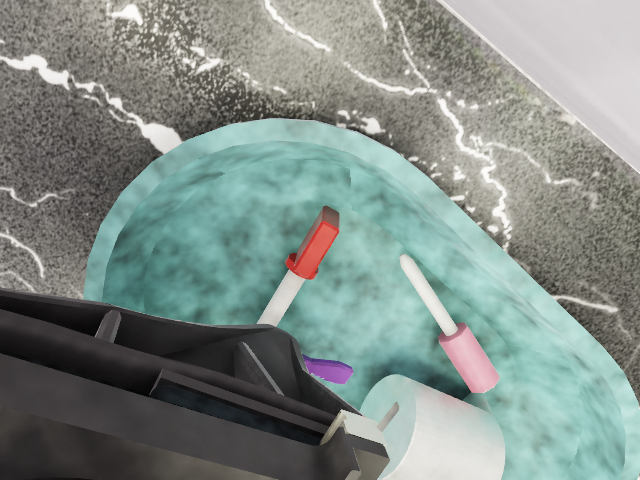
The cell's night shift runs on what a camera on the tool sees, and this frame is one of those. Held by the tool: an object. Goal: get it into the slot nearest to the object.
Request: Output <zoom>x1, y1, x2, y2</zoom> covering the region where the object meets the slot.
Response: <zoom>280, 330, 430, 480</zoom>
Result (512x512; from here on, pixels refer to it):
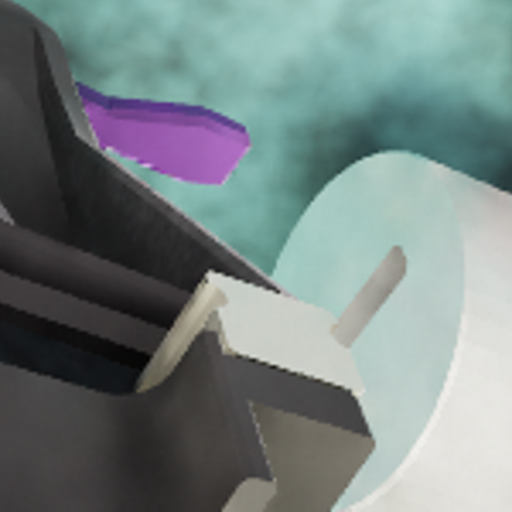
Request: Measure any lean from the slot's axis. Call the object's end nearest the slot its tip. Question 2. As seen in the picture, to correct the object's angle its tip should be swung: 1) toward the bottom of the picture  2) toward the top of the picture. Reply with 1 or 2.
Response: 2
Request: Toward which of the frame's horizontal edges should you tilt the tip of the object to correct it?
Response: Toward the top edge
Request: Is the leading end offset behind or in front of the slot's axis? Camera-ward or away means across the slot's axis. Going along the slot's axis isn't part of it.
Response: Behind
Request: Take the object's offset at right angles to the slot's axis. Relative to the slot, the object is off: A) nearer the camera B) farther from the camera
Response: B
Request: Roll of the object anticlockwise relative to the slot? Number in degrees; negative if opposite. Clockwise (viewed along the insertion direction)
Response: 3
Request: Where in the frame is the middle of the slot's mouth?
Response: (350, 324)
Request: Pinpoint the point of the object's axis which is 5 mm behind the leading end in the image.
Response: (166, 190)
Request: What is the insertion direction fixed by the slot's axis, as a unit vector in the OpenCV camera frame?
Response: [0.84, 0.43, 0.33]
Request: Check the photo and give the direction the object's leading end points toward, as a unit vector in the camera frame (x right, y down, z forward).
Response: [0.83, 0.46, 0.31]
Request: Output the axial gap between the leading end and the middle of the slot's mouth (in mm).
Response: 23
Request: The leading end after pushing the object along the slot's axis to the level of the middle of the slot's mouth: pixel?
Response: (357, 267)
